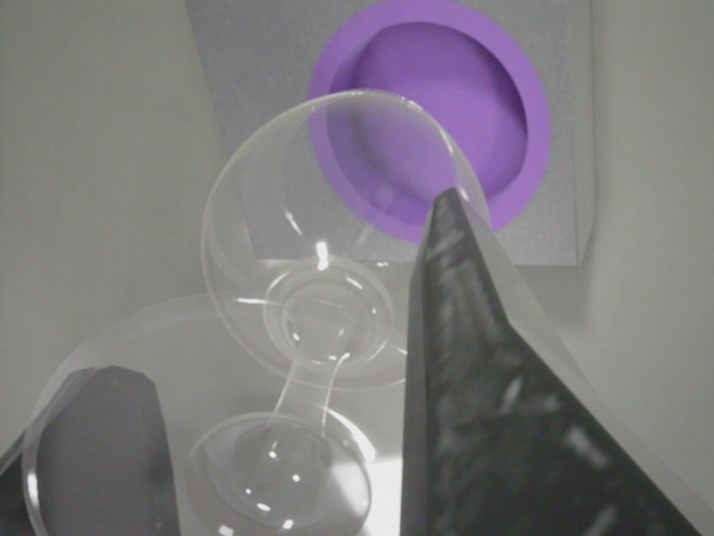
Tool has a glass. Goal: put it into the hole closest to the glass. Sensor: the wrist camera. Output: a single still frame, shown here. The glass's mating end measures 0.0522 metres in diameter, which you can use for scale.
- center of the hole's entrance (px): (422,131)
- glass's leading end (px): (367,182)
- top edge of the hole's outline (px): (425,21)
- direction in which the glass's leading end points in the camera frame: [0.06, -0.44, 0.90]
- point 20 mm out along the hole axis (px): (396,159)
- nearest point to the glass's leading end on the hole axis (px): (406,149)
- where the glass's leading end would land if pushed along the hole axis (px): (385,164)

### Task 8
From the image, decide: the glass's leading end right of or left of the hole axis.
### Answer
left

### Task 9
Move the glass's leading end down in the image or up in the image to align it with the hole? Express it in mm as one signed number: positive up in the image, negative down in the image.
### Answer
+10

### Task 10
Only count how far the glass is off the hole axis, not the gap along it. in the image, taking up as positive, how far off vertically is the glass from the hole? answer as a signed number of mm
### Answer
-10 mm

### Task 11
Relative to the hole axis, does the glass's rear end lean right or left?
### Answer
right

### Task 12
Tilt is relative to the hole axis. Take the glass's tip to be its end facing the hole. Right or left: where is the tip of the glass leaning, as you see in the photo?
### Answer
left

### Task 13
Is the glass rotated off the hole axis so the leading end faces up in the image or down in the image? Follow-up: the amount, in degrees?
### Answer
down, 6°

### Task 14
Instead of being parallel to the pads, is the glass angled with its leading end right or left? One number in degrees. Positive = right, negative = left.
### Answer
-1
